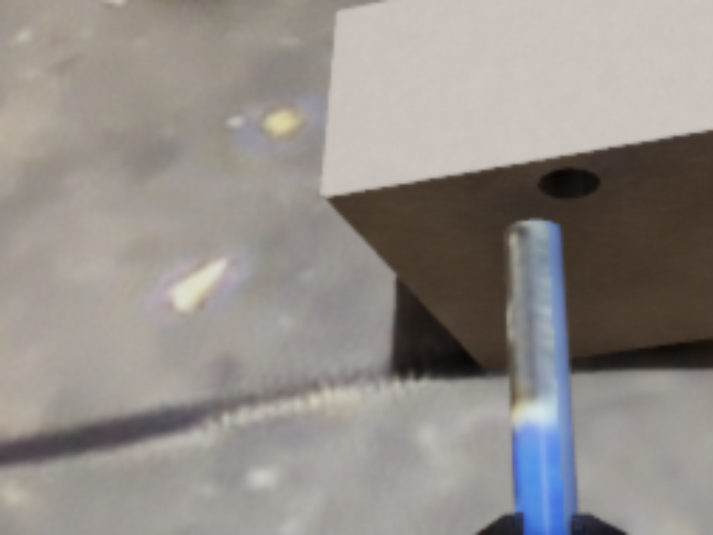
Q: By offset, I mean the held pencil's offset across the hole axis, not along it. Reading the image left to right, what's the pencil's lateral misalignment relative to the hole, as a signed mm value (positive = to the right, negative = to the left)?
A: -6 mm
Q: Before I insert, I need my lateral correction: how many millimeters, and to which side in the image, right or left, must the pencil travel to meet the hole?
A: 6 mm, right
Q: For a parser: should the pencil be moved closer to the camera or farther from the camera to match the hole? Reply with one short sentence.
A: It should be moved closer to the camera.
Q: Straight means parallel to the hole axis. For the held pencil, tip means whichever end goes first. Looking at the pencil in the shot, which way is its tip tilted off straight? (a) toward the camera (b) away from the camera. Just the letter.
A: a
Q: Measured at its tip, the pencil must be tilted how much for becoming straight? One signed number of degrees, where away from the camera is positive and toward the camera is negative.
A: +3°
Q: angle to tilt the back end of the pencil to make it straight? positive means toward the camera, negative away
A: +3°
